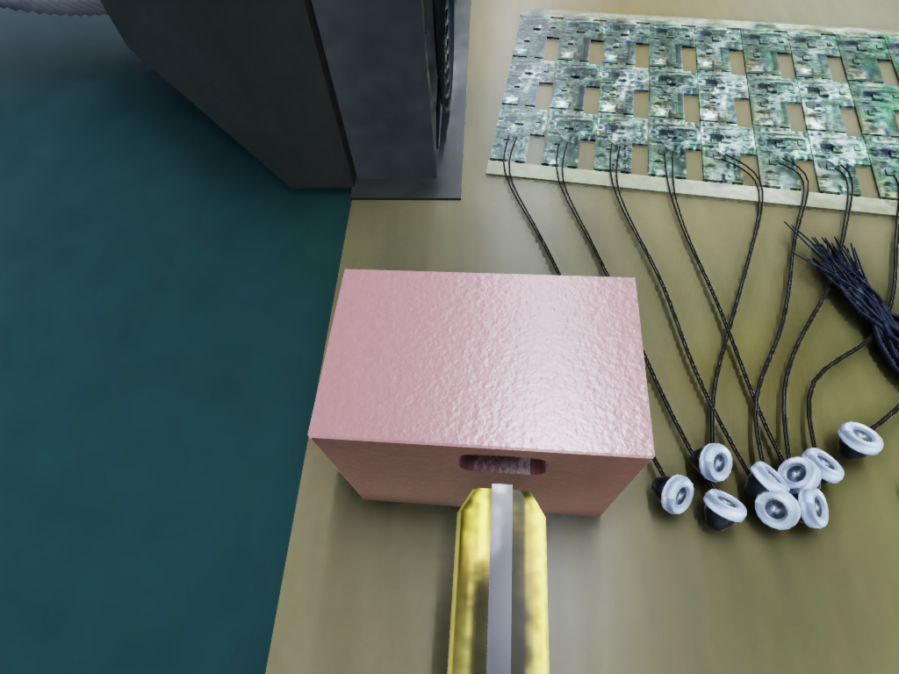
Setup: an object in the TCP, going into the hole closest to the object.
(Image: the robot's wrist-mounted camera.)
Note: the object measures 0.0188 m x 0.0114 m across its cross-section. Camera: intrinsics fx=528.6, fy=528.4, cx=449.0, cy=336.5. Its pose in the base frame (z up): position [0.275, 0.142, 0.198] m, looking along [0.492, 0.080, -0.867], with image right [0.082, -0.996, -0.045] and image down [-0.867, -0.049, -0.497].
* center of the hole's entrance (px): [502, 464]
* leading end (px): [501, 491]
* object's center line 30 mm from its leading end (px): [498, 647]
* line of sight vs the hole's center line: 74 degrees
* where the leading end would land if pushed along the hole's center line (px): [502, 452]
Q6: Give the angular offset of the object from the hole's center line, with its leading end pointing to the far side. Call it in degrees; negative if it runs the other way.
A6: 1
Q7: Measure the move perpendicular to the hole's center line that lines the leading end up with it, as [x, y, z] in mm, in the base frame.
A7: [0.0, -0.3, -10.2]
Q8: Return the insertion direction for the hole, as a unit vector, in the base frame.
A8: [1.00, 0.00, 0.00]
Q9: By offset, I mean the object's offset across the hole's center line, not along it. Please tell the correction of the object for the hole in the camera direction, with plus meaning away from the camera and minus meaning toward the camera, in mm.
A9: +10.2 mm
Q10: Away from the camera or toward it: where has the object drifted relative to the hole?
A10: Toward it
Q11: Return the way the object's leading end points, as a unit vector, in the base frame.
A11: [1.00, 0.01, -0.02]
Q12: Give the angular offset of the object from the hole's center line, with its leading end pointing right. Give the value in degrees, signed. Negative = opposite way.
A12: -1
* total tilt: 1 degree
